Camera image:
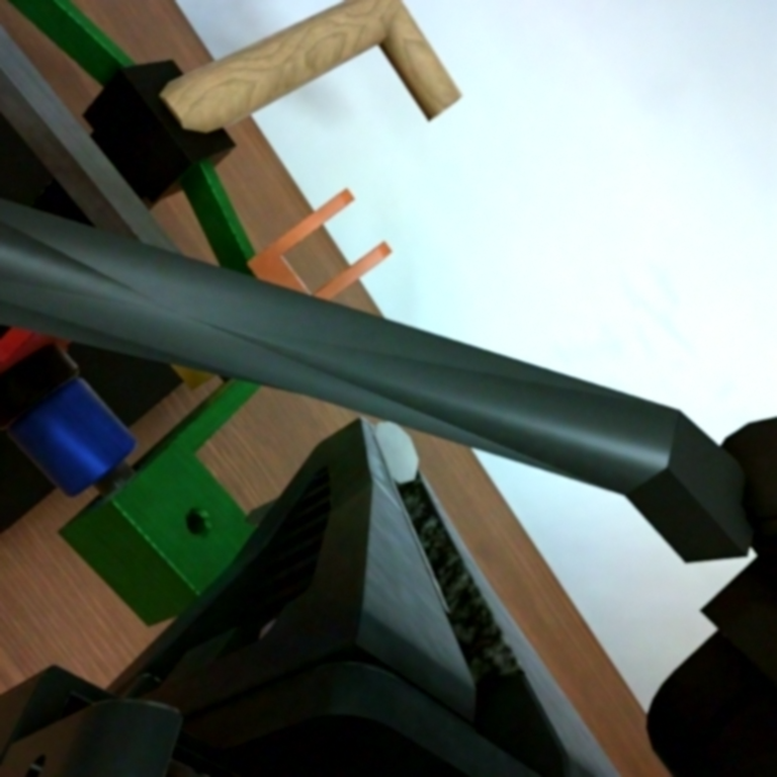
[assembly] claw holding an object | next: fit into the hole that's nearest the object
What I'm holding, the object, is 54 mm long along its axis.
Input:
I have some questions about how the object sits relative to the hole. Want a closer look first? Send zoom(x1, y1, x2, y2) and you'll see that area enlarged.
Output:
zoom(160, 450, 310, 600)
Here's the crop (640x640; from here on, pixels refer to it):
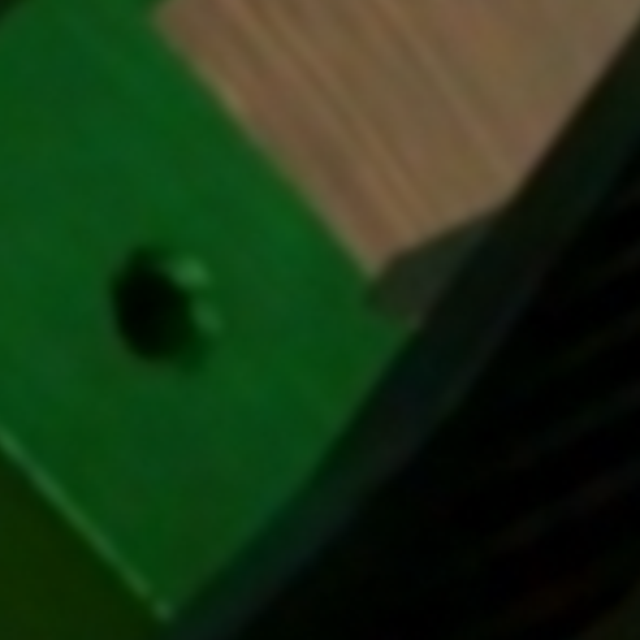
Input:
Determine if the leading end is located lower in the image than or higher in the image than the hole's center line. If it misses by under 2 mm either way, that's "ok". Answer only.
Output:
lower
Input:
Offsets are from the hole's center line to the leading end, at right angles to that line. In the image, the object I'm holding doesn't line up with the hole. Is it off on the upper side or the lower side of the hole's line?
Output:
lower
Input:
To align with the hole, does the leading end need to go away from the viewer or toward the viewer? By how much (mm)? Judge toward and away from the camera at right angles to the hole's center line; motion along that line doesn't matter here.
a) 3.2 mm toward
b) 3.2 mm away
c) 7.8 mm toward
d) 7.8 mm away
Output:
c
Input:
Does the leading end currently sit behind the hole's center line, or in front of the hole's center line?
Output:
behind
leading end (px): (371, 304)
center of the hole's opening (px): (165, 309)
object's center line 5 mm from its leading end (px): (421, 281)
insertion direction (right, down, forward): [-0.74, 0.40, 0.54]
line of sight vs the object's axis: 41°
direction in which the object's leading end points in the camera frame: [-0.73, 0.40, 0.56]
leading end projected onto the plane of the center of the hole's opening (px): (291, 341)
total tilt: 1°
